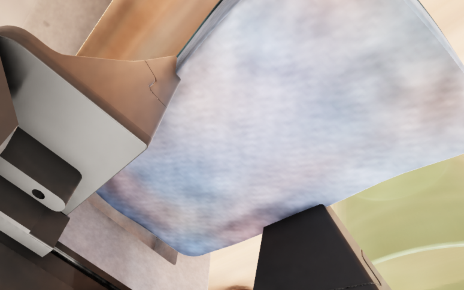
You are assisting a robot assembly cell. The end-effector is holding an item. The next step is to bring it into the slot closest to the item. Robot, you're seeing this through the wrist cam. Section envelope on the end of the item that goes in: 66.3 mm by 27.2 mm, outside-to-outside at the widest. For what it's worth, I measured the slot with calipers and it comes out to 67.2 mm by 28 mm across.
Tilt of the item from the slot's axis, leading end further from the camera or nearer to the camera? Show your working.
Leading end at (140, 201)
50 mm back along its center line: (223, 143)
If it were straight, that would be at (233, 145)
The difference has a component of 6.2 px nearer to the camera
At about 1.15 px/mm, that's 6.2 / 1.15 = 5.4 mm
Its back end leans asin(5.4 / 50) = 6° that way, so its leading end points further from the camera
Final answer: further
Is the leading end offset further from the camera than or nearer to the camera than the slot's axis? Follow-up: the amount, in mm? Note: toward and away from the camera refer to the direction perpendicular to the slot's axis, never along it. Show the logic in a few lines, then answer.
Leading end at (140, 201), slot at (131, 206)
Gap along the axis ≈ 10.0 mm
Pushed straight in, it lands at (126, 209)
Its miss has a component of 6.0 px nearer to the camera
Scale that way ≈ 1.38 px/mm
Offset = 6.0 / 1.38 = 4.3 mm
Final answer: 4.3 mm nearer
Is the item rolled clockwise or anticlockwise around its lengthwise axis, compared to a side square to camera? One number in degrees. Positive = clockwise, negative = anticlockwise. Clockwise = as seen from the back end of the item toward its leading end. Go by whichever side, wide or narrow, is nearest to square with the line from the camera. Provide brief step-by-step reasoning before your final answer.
Across its leading end, its midline runs from (94, 166) to (182, 232)
Square to the camera, that would run from (107, 153) to (173, 249)
So it's rolled about 26° anticlockwise
Final answer: -26
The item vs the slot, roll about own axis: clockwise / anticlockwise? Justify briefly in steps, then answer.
Across its leading end, its midline runs from (94, 166) to (182, 232)
Matched to the slot, that would run from (93, 168) to (183, 231)
So it's rolled about 2° clockwise
Final answer: clockwise
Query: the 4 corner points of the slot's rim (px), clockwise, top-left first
(87, 144), (182, 223), (175, 267), (66, 184)
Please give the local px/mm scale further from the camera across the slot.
1.4
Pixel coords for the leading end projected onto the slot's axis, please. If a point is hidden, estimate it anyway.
(145, 198)
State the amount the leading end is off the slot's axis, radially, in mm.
4.3
